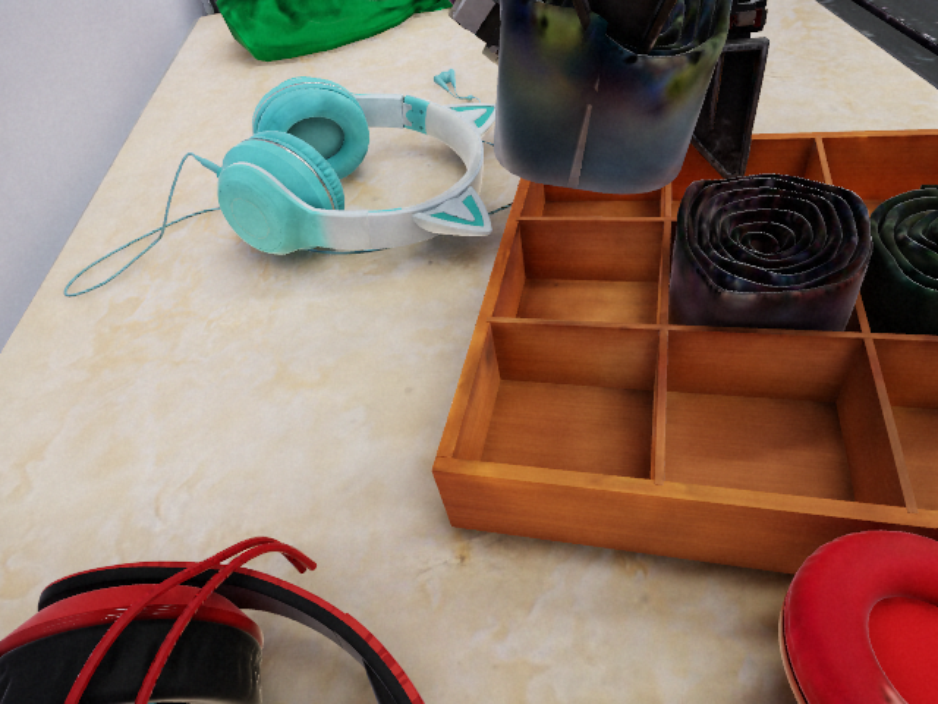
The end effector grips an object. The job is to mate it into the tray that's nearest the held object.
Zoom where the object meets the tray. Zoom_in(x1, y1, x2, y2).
zoom_in(360, 0, 780, 420)
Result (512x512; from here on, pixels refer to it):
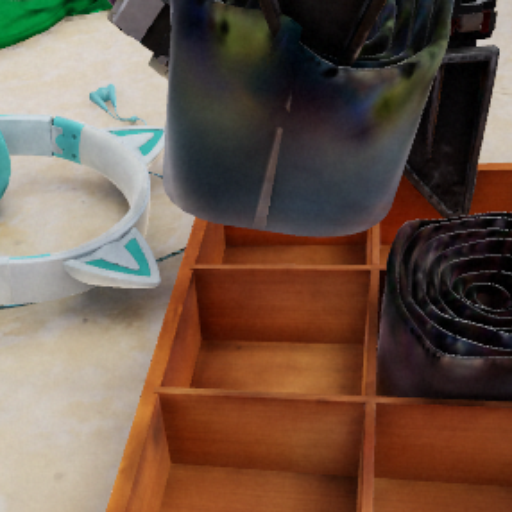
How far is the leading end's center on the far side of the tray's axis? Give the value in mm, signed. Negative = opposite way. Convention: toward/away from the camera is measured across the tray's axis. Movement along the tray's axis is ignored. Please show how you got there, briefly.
Leading end at (279, 167), tray at (270, 326)
Gap along the axis ≈ 74.5 mm
Pushed straight in, it lands at (281, 327)
Its miss has a component of 2.3 px closer to the camera
Scale that way ≈ 1.51 px/mm
Offset = 2.3 / 1.51 = 1.5 mm
Final answer: -1.5
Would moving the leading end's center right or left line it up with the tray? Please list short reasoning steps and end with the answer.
Leading end at (279, 167), tray at (270, 326)
Gap along the axis ≈ 74.5 mm
Pushed straight in, it lands at (281, 327)
Its miss has a component of 11.8 px right
Scale that way ≈ 2.37 px/mm
Offset = 11.8 / 2.37 = 5.0 mm
Final answer: Left
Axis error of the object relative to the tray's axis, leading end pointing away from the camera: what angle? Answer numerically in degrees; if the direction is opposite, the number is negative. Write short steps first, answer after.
If it were straight, the object would be seen about 61° from end-on
It's seen about 58° from end-on
Its tail end leans 61 - 58 = 3° closer to the camera, so its leading end points farther from the camera
Final answer: 3
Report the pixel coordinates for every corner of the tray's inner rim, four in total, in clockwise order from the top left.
(192, 269), (371, 269), (367, 397), (159, 387)
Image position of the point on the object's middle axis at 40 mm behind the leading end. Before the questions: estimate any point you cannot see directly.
(301, 56)
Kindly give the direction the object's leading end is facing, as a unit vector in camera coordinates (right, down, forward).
[-0.02, 0.62, 0.79]
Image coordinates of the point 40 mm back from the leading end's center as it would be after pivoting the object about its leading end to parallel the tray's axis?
(277, 52)
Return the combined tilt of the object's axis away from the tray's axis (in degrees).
11°
